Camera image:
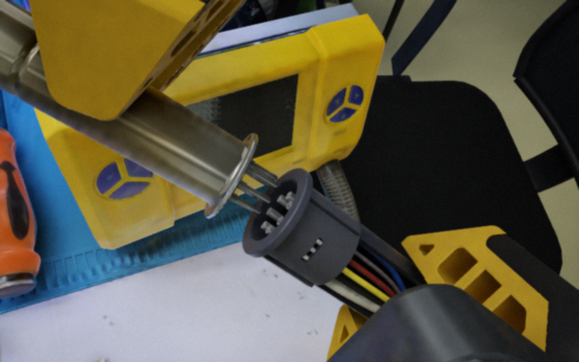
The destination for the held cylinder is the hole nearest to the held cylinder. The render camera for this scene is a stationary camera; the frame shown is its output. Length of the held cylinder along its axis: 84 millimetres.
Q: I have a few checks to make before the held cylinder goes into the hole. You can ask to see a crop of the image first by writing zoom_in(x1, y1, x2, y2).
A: zoom_in(120, 70, 360, 310)
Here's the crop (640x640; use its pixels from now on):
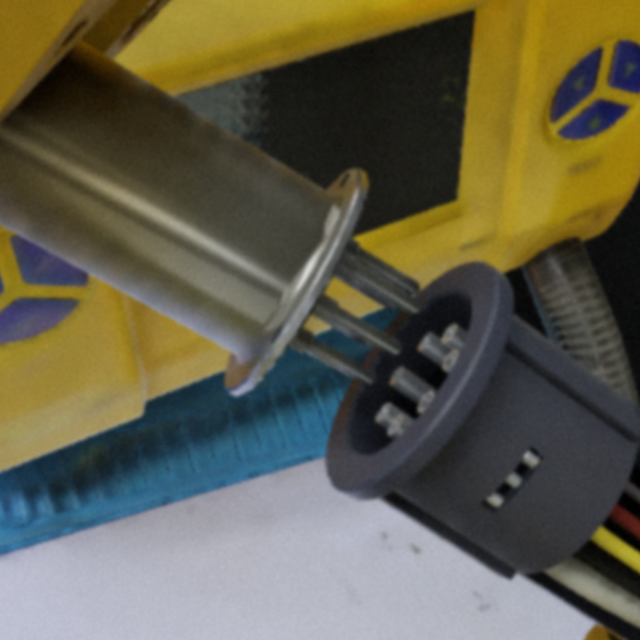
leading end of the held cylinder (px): (392, 336)
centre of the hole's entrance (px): (407, 370)
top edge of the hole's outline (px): (461, 291)
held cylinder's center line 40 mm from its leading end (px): (77, 153)
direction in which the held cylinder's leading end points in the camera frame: [0.82, 0.49, 0.29]
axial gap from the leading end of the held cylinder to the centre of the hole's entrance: 1 mm
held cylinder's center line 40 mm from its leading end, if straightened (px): (94, 127)
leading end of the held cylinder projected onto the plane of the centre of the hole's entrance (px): (402, 343)
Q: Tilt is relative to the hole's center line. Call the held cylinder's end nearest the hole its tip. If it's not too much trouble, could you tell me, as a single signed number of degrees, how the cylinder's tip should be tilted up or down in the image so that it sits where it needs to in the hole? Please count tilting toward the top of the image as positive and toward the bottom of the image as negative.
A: -5°
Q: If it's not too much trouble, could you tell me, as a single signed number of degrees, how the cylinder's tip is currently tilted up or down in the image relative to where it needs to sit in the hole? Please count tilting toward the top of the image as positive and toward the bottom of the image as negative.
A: +5°
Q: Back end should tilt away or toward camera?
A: toward
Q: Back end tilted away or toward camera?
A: away
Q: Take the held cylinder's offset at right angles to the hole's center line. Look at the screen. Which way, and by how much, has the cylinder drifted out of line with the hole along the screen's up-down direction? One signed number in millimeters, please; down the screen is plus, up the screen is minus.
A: -2 mm
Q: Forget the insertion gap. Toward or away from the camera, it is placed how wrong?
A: Too far away from the camera
